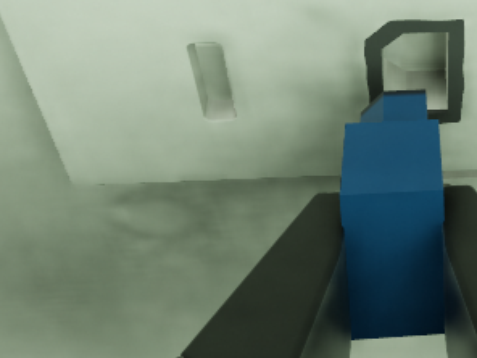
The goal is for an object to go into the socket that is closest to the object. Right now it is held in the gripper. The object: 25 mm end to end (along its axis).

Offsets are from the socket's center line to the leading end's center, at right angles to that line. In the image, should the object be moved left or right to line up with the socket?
Right
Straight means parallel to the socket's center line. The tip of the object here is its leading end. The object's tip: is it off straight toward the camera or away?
Away, by 20°.
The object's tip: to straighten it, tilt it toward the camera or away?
Toward, by 20°.
